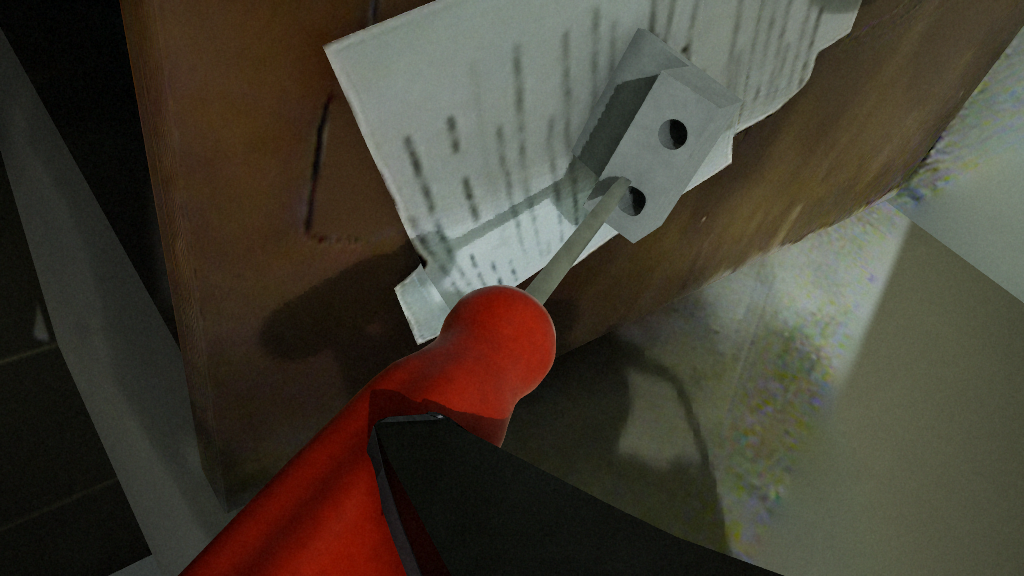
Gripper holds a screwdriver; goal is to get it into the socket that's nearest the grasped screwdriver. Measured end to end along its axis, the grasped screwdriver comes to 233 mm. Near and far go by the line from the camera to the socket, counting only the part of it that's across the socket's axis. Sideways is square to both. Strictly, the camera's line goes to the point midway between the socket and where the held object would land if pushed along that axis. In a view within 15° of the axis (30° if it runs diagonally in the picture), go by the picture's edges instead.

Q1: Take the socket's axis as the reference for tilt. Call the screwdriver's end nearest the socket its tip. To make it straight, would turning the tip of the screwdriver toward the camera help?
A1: Yes
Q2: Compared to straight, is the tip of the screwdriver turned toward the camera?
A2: No
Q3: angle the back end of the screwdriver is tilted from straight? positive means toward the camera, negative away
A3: +6°
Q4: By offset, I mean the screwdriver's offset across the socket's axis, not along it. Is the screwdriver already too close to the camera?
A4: Yes
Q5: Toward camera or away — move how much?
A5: 4.2 mm away from the camera.
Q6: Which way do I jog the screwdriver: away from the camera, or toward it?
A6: away
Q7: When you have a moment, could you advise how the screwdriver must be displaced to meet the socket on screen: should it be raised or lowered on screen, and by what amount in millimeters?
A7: Lowered, 7.9 mm
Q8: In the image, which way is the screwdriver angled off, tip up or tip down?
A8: Tip up
